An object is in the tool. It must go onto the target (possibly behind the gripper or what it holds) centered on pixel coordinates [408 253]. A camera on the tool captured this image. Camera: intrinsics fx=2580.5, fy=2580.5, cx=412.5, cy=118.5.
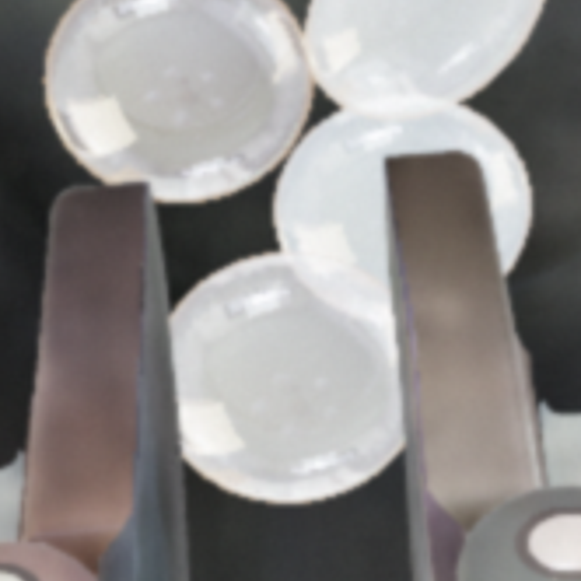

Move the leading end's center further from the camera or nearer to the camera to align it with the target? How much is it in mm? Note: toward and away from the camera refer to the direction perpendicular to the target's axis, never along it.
Nearer, 3.2 mm
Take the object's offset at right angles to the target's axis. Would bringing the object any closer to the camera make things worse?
No
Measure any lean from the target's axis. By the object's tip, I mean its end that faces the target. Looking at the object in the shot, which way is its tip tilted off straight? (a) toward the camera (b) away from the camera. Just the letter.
b
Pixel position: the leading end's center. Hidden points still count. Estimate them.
(289, 353)
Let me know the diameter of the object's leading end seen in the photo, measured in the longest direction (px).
253 px
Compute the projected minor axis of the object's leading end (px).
217 px
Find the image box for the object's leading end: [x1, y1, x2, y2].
[162, 242, 415, 460]
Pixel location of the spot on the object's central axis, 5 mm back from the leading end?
(291, 390)
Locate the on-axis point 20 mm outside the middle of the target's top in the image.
(430, 428)
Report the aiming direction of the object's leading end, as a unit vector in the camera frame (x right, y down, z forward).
[-0.07, -0.43, 0.90]
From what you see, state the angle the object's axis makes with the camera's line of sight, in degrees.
30.6 degrees
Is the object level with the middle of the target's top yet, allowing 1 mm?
No
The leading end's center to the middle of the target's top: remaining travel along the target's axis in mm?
6.5 mm
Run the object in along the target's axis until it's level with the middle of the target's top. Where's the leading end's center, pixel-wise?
(286, 299)
